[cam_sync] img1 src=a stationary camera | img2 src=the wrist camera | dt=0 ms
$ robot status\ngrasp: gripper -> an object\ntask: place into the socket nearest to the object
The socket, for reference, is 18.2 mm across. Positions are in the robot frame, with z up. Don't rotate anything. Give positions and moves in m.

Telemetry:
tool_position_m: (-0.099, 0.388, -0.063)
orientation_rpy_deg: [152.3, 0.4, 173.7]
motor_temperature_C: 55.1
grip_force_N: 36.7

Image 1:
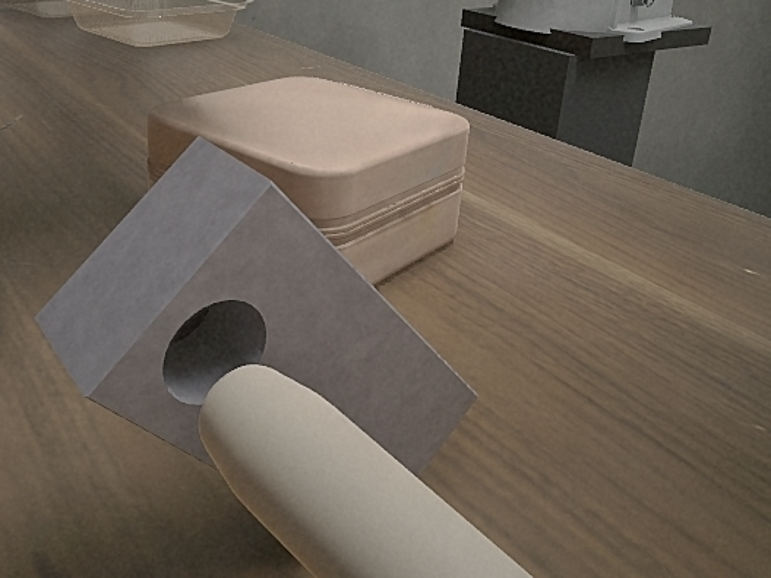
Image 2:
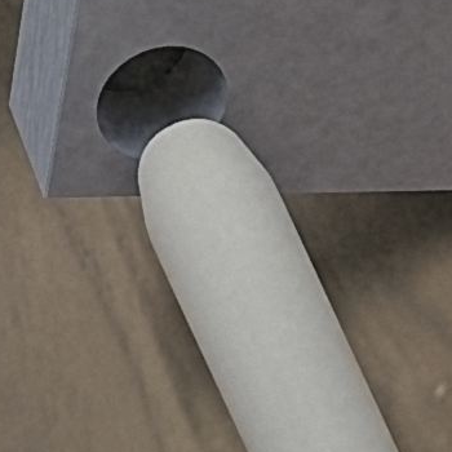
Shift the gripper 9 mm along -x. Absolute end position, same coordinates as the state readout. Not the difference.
(-0.108, 0.388, -0.063)
